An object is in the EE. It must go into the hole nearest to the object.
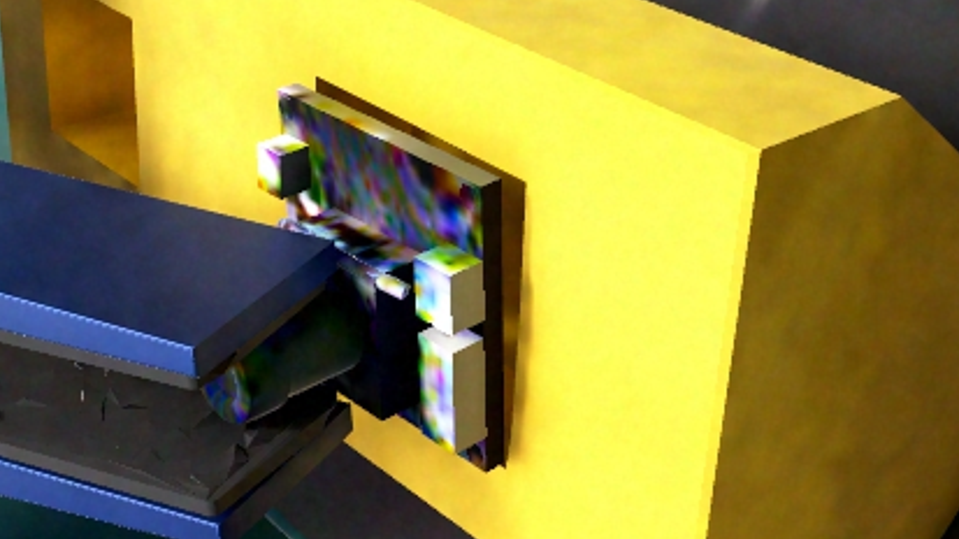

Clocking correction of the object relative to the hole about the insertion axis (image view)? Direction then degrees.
CW 2.2 deg
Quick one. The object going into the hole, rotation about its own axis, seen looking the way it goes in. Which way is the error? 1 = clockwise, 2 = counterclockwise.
2
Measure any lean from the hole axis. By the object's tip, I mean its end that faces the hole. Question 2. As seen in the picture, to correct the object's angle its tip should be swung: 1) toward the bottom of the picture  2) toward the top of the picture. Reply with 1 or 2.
1
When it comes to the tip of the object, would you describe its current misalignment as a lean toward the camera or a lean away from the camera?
Toward
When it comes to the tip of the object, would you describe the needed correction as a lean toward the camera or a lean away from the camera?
Away
